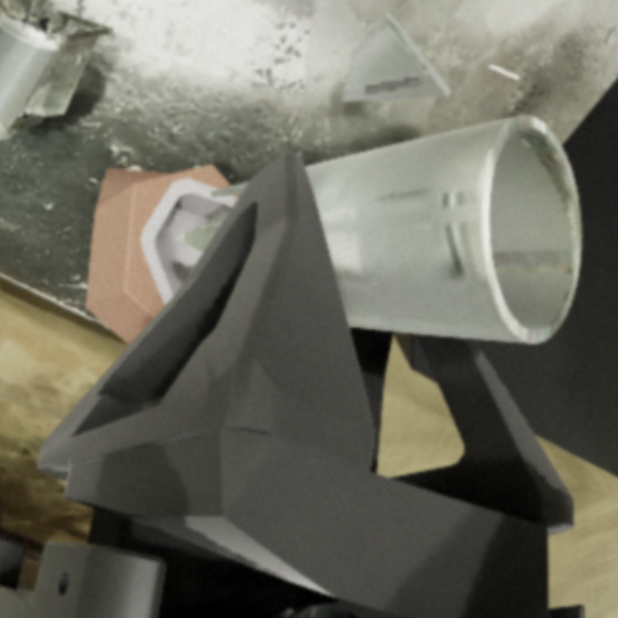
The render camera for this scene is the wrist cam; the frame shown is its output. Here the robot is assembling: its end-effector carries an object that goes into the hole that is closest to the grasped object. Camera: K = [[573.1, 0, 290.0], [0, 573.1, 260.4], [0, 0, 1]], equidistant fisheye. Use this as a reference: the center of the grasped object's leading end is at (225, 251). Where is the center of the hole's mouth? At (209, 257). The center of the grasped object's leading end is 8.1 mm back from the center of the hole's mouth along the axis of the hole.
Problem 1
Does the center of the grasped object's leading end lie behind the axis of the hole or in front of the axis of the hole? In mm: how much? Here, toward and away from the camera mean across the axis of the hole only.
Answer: Behind, 0.2 mm

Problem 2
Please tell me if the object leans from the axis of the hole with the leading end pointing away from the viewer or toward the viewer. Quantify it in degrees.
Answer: Away, 15 degrees

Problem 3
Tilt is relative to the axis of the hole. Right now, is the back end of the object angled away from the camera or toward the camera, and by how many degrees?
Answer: Toward the camera, 15 degrees
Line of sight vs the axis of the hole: 41 degrees
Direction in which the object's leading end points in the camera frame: [-0.57, 0.02, 0.82]
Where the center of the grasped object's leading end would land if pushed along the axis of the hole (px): (209, 257)
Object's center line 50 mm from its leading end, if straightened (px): (349, 202)
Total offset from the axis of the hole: 0.3 mm
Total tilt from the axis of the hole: 17 degrees
